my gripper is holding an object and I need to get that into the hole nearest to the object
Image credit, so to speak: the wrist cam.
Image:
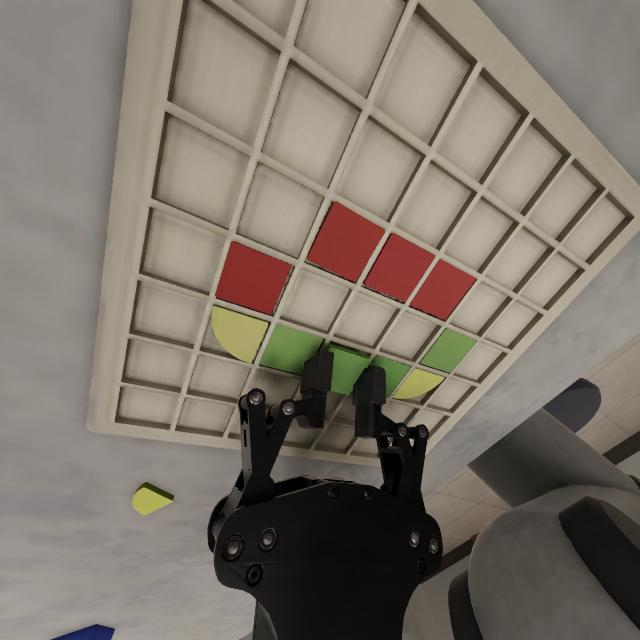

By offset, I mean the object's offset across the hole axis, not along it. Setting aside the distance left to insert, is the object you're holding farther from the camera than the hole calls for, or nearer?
Nearer
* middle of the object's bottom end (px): [338, 368]
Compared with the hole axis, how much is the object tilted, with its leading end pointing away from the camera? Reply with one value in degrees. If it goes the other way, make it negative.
+1
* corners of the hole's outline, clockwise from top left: [330, 340], [372, 353], [349, 388], [309, 378]
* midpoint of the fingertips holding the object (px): [344, 367]
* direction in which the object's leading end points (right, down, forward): [-0.17, -0.47, 0.87]
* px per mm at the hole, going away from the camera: 1.4
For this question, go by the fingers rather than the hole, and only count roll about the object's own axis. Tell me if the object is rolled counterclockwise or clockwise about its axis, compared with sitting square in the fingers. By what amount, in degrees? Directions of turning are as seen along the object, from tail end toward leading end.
0 degrees
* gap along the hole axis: 3.5 mm
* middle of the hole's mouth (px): [340, 366]
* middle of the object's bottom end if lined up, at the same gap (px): [342, 370]
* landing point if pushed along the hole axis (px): [336, 364]
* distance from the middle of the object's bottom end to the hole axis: 2.6 mm
